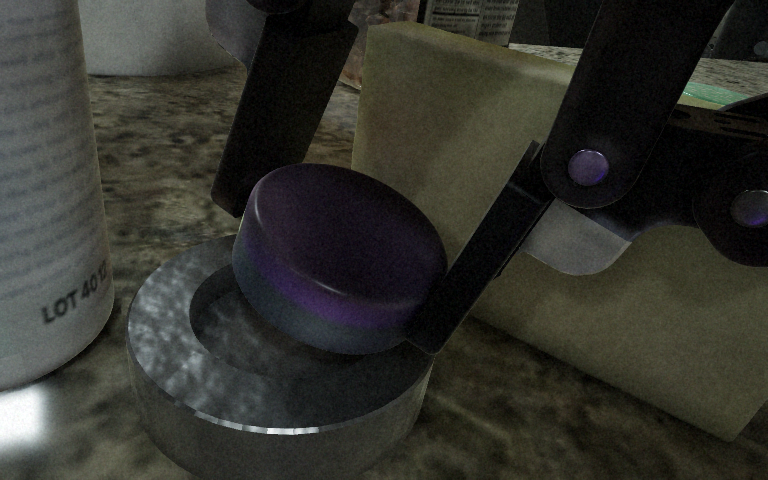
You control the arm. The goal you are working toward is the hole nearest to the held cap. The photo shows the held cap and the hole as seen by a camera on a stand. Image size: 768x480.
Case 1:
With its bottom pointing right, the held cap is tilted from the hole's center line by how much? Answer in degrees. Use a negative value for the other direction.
-14
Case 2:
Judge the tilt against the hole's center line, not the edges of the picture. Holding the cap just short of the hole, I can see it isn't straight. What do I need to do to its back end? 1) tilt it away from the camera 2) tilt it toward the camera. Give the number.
1
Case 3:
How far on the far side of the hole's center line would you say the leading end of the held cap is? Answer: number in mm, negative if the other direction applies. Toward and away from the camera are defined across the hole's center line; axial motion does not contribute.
-3.5
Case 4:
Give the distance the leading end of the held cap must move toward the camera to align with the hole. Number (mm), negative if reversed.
-3.5
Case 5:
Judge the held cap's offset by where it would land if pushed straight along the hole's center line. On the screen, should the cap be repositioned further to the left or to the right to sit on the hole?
It should be repositioned further to the left.
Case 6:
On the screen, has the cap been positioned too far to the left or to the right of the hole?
It has been positioned too far to the right.
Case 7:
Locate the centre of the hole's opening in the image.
(291, 306)
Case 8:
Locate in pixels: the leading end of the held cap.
(331, 274)
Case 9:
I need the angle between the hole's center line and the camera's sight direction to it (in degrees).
51°
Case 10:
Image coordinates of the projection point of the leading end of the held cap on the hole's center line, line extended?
(295, 260)
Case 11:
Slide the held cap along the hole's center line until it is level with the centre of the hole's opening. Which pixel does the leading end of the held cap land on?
(325, 320)
